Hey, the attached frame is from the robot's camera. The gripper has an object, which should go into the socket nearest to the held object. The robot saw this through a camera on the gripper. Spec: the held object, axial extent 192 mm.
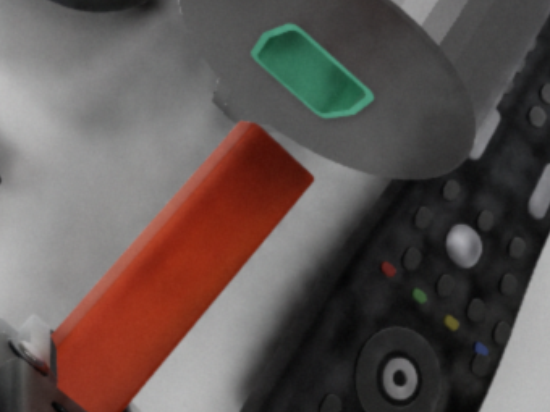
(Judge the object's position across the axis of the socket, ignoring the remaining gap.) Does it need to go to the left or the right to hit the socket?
left

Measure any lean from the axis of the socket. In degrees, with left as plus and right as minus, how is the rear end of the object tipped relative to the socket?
+4.5°

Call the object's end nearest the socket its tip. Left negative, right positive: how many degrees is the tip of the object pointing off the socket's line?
4.5°

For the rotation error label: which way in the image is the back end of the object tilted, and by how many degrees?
Left, 4.5°

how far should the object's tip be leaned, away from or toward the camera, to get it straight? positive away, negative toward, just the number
+9.0°

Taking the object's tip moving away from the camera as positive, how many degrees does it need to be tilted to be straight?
9.0°

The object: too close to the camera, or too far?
Too far
